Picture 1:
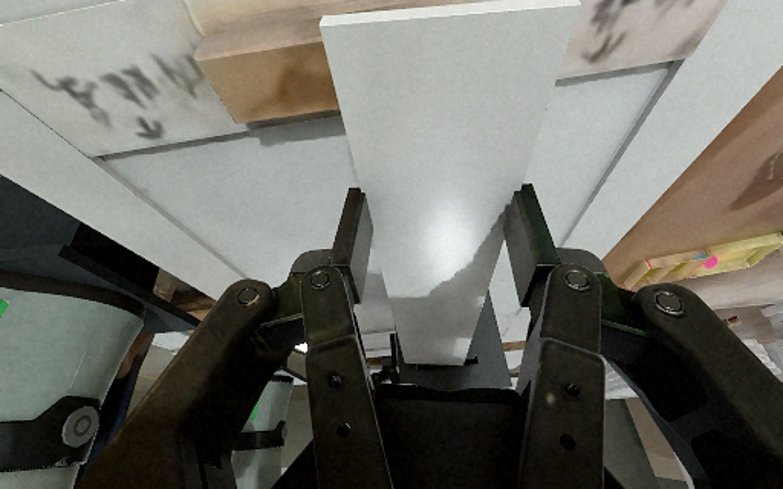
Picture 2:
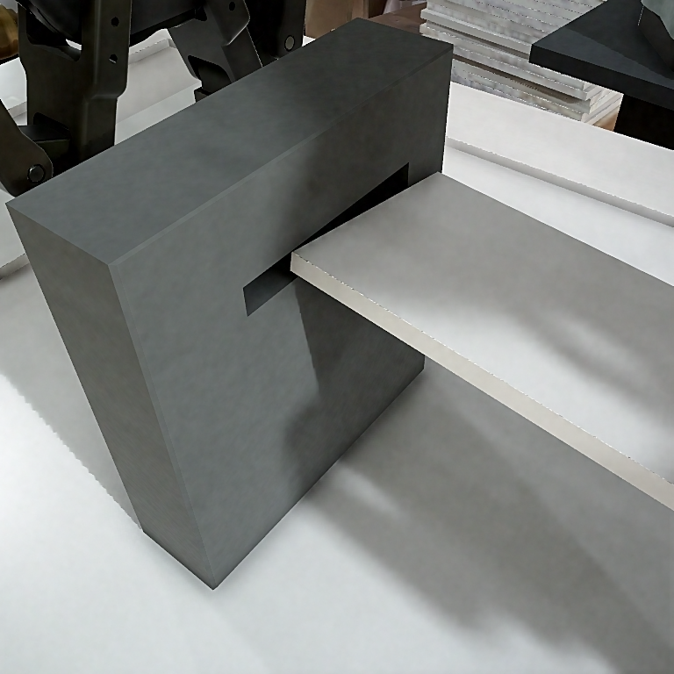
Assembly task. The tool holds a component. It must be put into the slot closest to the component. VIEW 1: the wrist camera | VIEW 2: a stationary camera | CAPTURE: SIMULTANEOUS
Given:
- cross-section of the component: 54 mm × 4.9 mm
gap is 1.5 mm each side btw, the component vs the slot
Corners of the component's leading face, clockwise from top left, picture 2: (291, 251), (437, 171), (433, 188), (290, 270)

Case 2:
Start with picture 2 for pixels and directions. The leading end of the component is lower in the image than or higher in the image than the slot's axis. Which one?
Higher

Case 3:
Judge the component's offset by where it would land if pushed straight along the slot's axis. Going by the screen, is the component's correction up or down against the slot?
The correction is down on the screen.
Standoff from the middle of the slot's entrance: 1.0 mm
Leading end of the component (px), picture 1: (433, 361)

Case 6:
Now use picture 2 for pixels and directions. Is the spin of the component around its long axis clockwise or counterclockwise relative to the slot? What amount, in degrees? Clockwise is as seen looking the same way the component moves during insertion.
Clockwise, 8 deg

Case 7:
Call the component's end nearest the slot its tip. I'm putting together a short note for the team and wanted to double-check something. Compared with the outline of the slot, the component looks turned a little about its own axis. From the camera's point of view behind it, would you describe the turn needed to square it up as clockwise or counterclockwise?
Counterclockwise
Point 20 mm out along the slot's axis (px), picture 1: (447, 358)
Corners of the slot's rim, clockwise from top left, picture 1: (416, 361), (476, 355), (478, 363), (417, 370)
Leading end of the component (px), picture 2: (370, 216)
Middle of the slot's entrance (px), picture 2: (334, 233)
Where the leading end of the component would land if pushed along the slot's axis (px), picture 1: (433, 361)
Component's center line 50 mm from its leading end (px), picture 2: (564, 322)
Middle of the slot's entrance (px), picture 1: (446, 362)
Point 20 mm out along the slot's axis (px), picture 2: (409, 268)

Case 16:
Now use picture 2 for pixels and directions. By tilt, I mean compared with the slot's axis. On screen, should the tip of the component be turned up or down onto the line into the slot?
down

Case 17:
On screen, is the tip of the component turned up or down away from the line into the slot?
up
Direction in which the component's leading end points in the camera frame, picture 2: [-0.76, -0.50, 0.42]

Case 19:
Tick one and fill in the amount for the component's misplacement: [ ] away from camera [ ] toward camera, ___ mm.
Away from camera, 10.1 mm

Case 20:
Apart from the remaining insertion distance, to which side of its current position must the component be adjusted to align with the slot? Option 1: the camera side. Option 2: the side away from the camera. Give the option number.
1

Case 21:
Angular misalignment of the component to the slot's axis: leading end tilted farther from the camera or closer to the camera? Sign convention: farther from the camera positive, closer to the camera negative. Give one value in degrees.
-1
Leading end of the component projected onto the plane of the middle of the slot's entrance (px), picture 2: (367, 214)

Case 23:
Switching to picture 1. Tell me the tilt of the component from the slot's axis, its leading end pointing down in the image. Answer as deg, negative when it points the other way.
4

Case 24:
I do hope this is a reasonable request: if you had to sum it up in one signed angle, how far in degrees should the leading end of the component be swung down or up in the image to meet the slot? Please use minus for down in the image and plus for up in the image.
+4°
